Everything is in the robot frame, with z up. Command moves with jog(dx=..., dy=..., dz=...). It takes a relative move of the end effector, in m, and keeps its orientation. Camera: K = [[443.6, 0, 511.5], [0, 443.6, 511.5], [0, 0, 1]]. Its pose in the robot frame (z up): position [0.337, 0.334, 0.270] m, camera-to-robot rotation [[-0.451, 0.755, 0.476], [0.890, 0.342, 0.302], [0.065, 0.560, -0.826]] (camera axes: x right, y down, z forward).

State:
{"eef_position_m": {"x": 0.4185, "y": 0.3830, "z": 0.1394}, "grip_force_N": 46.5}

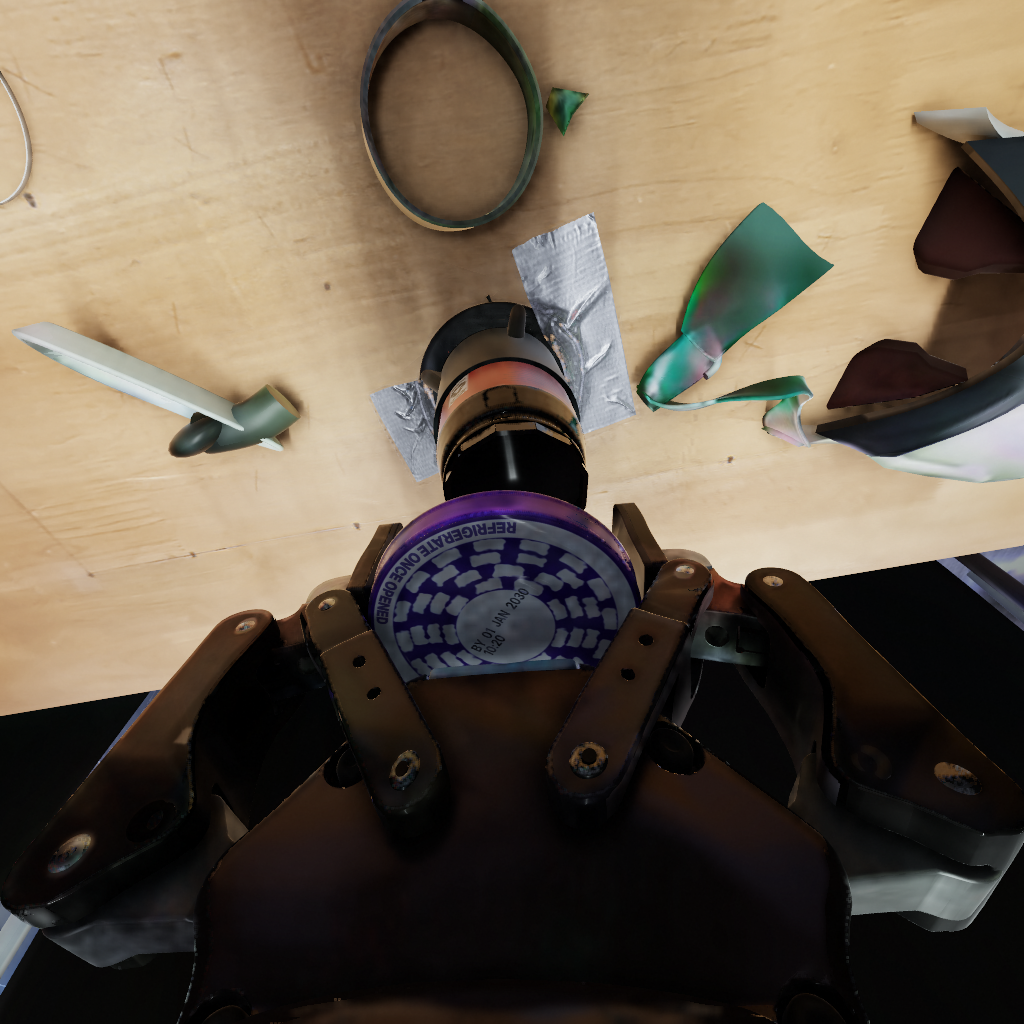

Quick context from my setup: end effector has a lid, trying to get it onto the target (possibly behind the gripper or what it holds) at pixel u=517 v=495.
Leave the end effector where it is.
jog(dx=0.0000, dy=0.0000, dz=0.0000)

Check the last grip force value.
46.5 N
